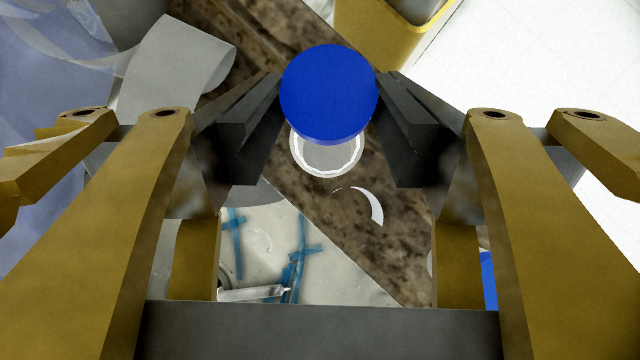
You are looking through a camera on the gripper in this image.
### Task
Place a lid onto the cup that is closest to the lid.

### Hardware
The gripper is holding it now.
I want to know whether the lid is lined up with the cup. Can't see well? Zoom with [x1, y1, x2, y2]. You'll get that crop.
[220, 0, 440, 220]
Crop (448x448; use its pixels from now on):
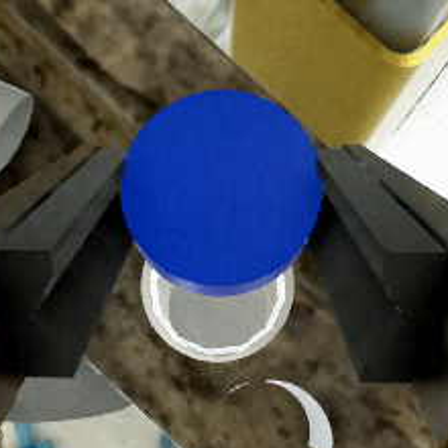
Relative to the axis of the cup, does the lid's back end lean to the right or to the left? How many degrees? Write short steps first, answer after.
Lower end at (220, 204)
10 mm back along its center line: (220, 185)
If it were straight, that would be at (221, 189)
The difference has a component of 0.5 px to the left
At about 4.49 px/mm, that's 0.5 / 4.49 = 0.1 mm
Its back end leans asin(0.1 / 10) = 1° that way, so its lower end points to the right
Answer: Left, 1°
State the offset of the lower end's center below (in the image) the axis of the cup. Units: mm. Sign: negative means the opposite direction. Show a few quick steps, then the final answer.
Lower end at (220, 204), cup at (217, 286)
Gap along the axis ≈ 23.2 mm
Pushed straight on, it lands at (219, 230)
Its miss has a component of 56.0 px toward the top of the picture
Scale that way ≈ 3.45 px/mm
Offset = 56.0 / 3.45 = 16.2 mm
Answer: -16.2
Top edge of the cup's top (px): (217, 218)
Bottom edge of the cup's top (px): (217, 355)
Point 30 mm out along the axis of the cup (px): (218, 265)
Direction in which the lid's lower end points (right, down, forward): [0.03, 0.08, 1.00]
